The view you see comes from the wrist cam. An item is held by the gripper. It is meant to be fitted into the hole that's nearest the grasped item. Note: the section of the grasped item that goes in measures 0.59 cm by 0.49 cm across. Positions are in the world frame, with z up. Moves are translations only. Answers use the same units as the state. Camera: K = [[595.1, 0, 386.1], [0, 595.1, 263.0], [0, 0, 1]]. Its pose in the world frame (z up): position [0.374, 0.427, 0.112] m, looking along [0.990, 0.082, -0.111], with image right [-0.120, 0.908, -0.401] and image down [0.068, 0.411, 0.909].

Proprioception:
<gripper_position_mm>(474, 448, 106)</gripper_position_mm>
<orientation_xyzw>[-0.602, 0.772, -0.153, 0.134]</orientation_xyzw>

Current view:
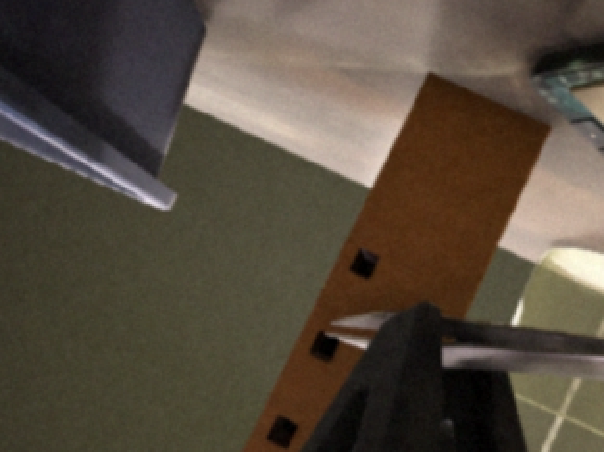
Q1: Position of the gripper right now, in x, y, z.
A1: (474, 448, 106)
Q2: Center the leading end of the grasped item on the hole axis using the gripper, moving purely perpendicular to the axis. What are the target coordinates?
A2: (474, 449, 111)
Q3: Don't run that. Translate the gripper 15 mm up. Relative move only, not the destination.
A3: (0, 0, 15)
